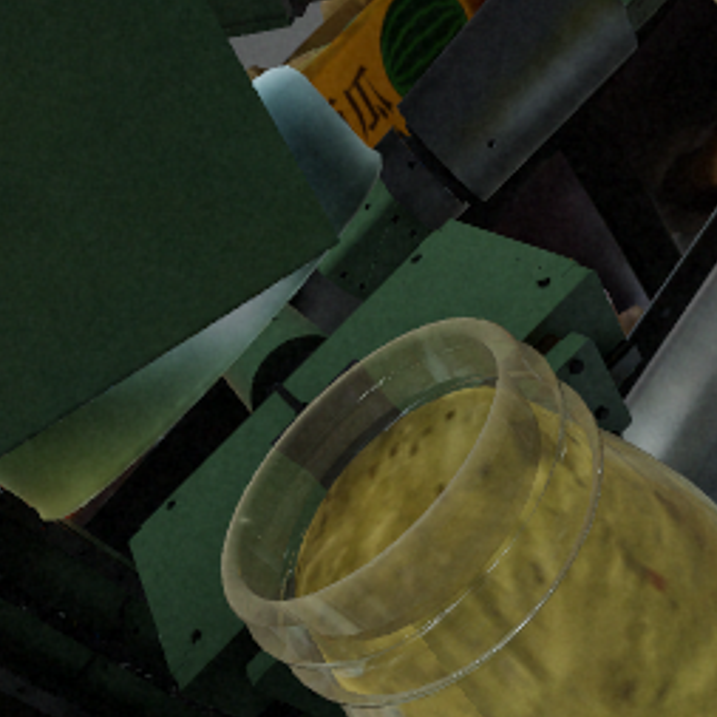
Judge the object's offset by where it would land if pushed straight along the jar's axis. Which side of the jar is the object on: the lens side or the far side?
the far side
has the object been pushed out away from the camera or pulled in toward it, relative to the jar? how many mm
pushed out away from the camera, 7 mm
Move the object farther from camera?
No
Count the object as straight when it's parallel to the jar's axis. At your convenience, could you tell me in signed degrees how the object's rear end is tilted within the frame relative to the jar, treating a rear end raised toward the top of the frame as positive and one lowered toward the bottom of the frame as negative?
-2°
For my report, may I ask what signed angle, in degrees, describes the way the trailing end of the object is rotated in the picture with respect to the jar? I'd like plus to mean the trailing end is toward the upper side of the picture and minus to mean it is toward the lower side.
-2°
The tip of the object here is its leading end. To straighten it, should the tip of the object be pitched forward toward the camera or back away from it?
The tip should be pitched back away from the camera.
